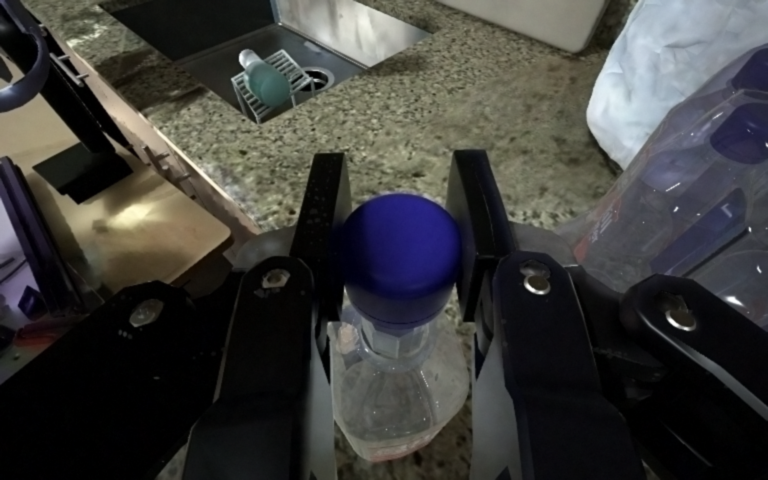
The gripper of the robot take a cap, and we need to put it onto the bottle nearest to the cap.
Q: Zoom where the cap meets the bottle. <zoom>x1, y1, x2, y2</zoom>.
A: <zoom>270, 220, 520, 470</zoom>
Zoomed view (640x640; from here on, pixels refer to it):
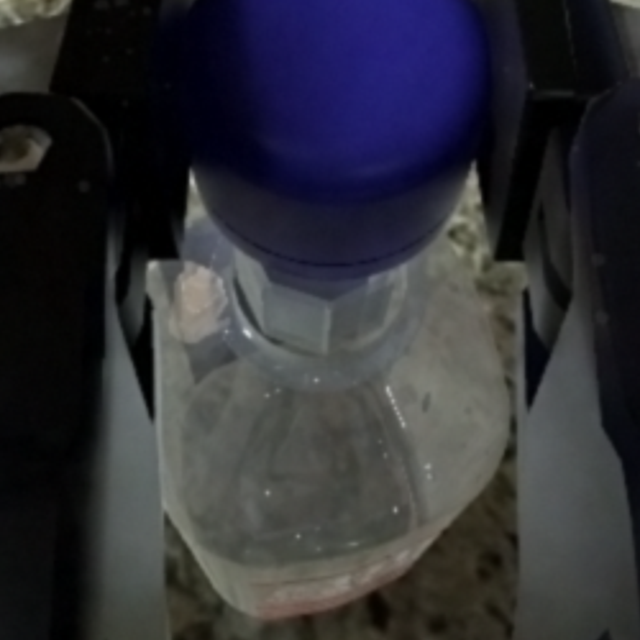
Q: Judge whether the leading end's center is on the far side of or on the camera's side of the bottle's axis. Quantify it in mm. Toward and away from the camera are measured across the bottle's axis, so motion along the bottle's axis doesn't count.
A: 3.8 mm to the camera's side
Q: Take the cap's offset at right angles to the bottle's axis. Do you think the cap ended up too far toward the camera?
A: Yes
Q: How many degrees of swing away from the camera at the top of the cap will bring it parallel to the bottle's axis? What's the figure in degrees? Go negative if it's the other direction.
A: 0
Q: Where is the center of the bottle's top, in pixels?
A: [322, 224]
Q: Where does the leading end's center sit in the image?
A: [329, 150]
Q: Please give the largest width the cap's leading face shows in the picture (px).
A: 276
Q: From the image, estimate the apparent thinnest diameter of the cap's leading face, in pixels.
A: 241
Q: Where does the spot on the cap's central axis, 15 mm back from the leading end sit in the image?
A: [333, 71]
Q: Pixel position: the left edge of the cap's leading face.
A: [193, 139]
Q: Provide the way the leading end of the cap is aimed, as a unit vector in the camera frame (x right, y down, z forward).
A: [0.01, 0.58, 0.81]
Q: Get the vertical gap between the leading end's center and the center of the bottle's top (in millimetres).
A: 26.8
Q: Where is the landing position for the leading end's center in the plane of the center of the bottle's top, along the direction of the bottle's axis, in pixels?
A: [320, 251]
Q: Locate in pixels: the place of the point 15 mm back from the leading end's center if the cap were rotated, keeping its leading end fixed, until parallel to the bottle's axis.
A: [335, 70]
